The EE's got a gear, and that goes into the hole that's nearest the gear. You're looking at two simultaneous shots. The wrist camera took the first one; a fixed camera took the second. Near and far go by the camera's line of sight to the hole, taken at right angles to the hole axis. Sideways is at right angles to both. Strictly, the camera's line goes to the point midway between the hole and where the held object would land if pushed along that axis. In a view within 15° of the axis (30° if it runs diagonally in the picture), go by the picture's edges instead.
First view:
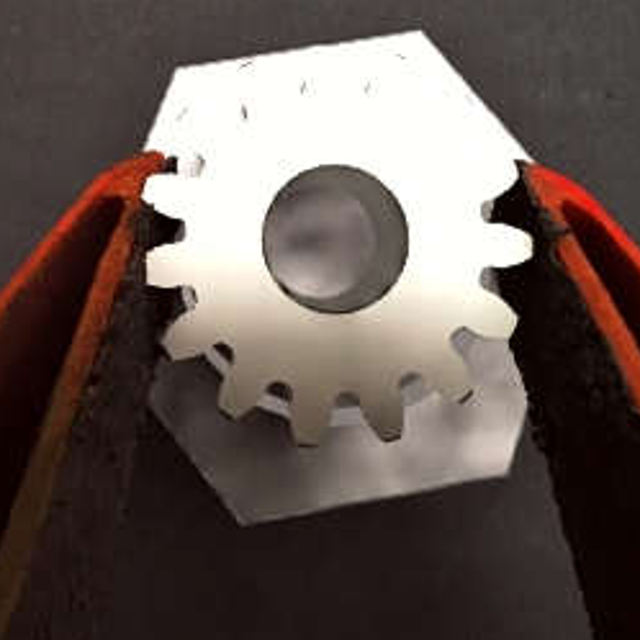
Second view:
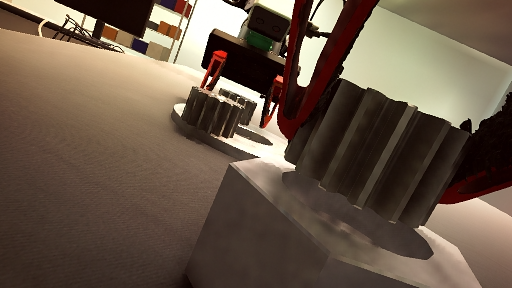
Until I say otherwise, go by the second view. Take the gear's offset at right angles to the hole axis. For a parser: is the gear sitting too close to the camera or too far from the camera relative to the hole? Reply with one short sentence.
It is too far from the camera.
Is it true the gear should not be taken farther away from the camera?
Yes
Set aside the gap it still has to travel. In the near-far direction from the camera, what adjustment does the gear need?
Move it nearer the camera.
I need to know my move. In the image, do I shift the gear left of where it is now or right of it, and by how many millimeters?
Right of it, 3.6 mm
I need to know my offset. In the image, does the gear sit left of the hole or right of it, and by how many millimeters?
Left of it, 3.6 mm
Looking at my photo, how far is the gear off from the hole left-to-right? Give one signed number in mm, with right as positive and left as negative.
-3.6 mm
